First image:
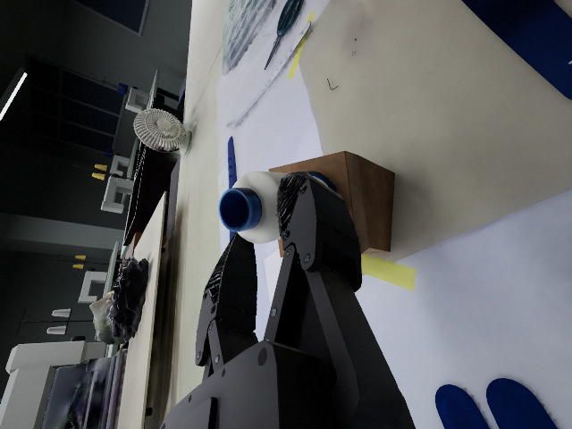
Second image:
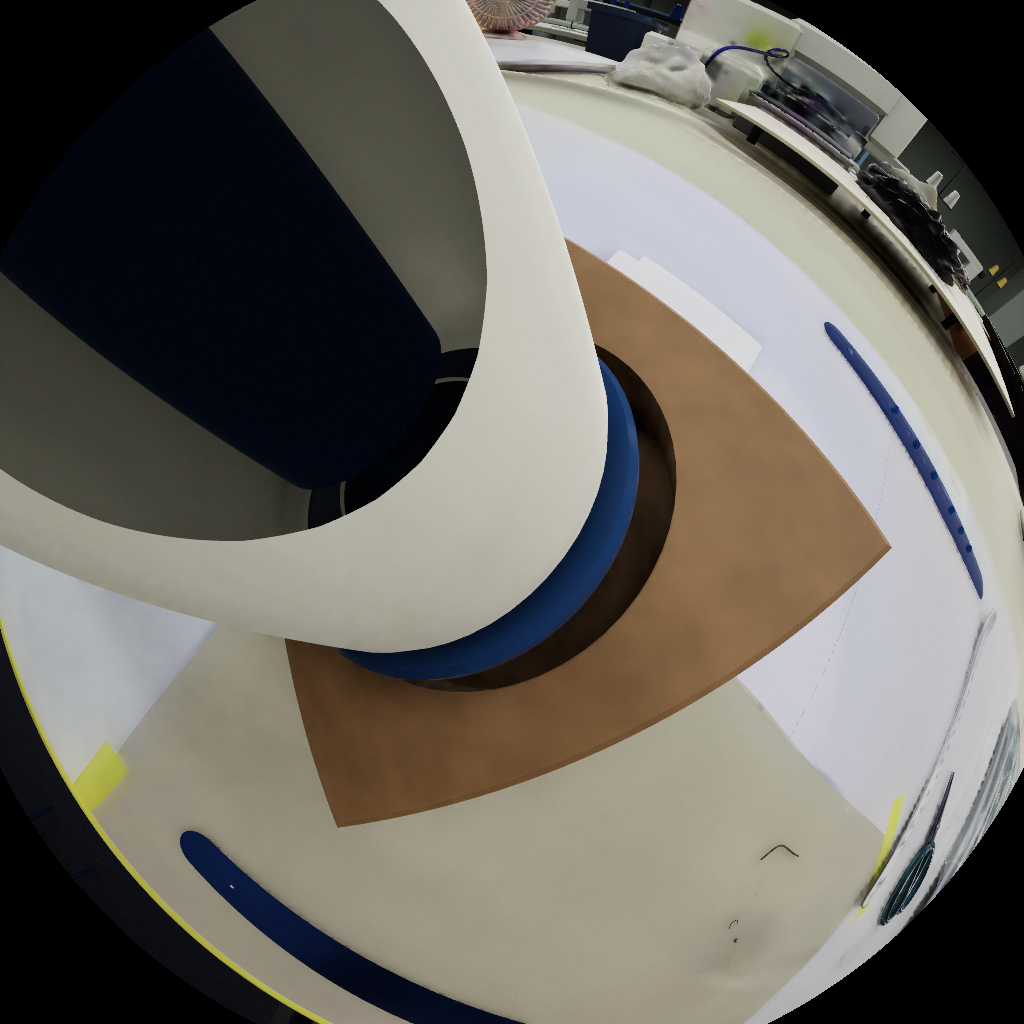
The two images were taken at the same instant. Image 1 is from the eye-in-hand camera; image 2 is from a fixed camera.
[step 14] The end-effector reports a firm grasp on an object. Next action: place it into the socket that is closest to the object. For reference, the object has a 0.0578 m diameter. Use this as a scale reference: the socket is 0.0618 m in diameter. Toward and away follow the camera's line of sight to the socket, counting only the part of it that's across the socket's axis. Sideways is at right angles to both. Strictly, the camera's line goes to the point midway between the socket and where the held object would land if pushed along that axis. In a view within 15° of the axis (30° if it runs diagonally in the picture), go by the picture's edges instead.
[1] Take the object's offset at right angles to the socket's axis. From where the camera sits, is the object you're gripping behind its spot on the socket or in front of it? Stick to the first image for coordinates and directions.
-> In front
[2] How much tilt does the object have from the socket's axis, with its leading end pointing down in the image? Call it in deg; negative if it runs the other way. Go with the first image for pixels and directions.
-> 0
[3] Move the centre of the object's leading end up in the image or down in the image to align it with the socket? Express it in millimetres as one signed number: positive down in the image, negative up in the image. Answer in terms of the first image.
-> -1
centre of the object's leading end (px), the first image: (311, 202)
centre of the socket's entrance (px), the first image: (310, 202)
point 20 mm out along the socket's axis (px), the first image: (300, 203)
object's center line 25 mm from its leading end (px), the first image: (299, 203)
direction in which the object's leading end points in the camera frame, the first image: [0.53, -0.09, 0.84]
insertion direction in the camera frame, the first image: [0.53, -0.08, 0.85]
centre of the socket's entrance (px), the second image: (460, 475)
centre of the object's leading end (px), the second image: (435, 474)
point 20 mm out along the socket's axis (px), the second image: (383, 396)
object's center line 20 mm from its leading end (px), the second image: (349, 393)
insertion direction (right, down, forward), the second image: [0.34, 0.37, 0.86]
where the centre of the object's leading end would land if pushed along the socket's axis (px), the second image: (443, 482)
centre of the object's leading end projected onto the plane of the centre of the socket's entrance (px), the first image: (312, 202)
